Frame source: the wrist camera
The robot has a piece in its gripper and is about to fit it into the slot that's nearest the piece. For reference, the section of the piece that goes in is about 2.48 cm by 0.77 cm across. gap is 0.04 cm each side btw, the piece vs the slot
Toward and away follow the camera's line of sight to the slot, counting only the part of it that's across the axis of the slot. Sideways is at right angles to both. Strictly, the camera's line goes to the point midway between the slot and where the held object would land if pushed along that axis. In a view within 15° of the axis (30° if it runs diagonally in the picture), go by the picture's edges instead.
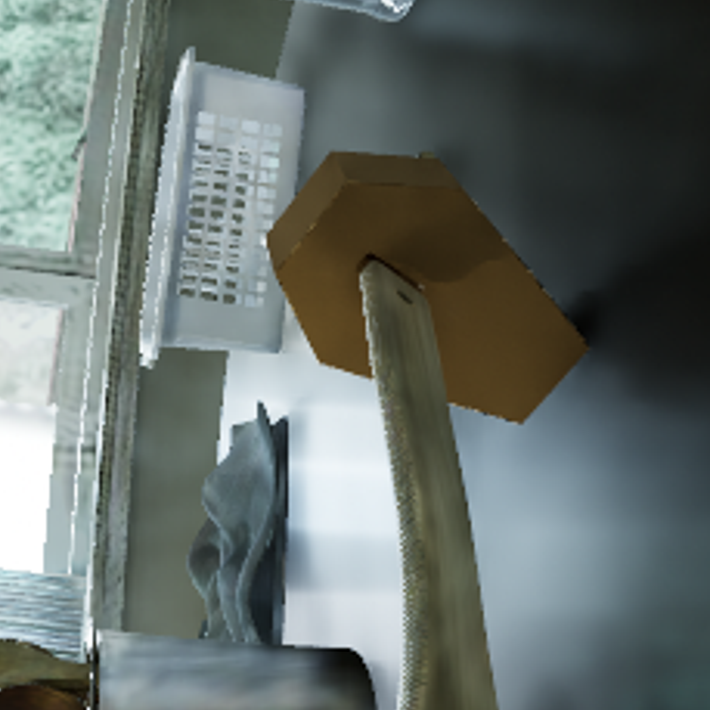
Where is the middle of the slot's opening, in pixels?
(389,279)
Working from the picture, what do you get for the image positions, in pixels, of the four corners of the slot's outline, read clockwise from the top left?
(368,250), (425,288), (409,307), (352,270)
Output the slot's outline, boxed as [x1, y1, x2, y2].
[352, 250, 425, 307]
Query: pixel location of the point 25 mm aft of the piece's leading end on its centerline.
(397,317)
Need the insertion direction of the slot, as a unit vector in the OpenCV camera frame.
[-0.11, -0.36, 0.93]
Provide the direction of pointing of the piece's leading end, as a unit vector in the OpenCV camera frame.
[0.07, -0.31, 0.95]
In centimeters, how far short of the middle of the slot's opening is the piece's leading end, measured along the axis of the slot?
0.81 cm
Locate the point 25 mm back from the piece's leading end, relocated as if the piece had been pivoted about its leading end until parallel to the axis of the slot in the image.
(412,321)
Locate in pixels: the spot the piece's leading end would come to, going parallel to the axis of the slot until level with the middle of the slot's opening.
(388,274)
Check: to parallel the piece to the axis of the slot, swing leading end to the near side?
Yes
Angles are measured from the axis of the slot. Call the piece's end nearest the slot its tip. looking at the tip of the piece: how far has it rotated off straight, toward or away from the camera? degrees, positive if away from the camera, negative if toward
+8°
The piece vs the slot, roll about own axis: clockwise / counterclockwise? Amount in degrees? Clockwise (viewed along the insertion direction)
2° clockwise
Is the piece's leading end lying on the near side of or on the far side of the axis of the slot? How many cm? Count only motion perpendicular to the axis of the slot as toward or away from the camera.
0.20 cm to the near side
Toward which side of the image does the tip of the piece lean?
Right
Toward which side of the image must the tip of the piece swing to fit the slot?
Left
